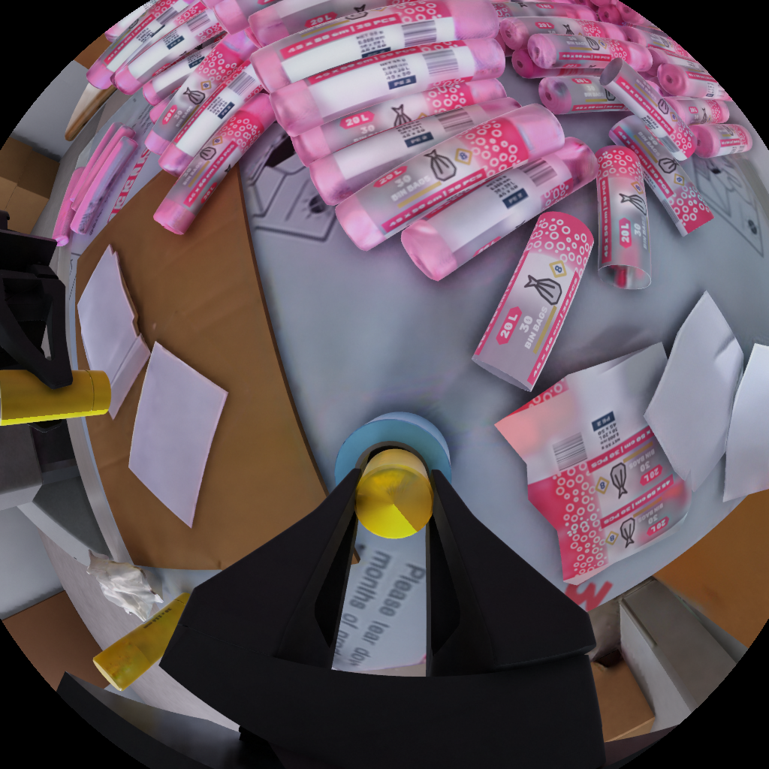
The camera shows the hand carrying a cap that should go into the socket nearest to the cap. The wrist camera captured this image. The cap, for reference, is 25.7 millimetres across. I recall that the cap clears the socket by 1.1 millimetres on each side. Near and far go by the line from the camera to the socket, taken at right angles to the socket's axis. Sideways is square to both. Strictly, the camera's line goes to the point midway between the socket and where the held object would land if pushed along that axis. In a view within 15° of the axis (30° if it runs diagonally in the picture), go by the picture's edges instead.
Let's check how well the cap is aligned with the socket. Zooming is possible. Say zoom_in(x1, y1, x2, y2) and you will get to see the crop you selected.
zoom_in(330, 410, 490, 570)
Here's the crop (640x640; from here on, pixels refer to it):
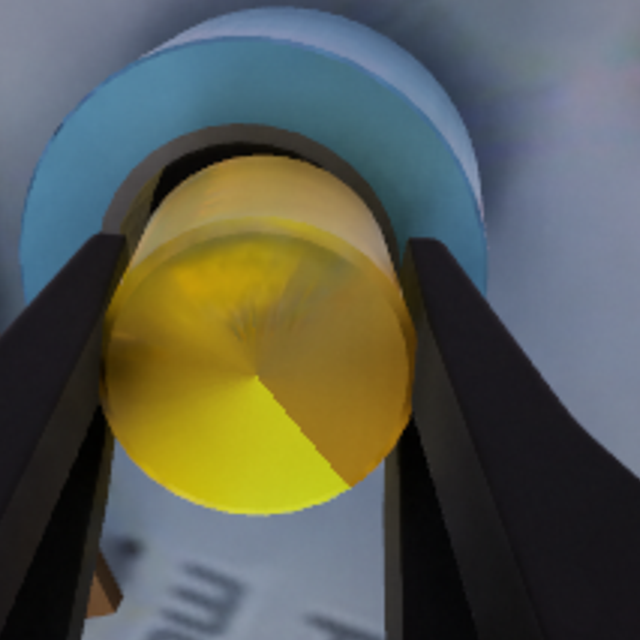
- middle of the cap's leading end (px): (262, 279)
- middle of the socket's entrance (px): (246, 273)
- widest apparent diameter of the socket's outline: 269 px
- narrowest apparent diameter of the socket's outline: 249 px
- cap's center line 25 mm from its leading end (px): (257, 359)
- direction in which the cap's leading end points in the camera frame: [0.05, 0.04, 1.00]
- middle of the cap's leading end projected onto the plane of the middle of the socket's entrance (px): (265, 272)
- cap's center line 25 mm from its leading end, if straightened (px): (219, 372)
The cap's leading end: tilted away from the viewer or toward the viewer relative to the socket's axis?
away
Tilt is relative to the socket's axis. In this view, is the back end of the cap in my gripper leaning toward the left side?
No
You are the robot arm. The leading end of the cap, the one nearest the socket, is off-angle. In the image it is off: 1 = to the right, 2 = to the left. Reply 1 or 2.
2
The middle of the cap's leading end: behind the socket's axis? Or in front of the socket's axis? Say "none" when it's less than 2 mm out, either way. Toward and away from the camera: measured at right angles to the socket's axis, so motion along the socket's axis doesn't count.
none
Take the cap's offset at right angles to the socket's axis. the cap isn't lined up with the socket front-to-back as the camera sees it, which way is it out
forward, toward the camera
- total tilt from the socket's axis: 7.8°
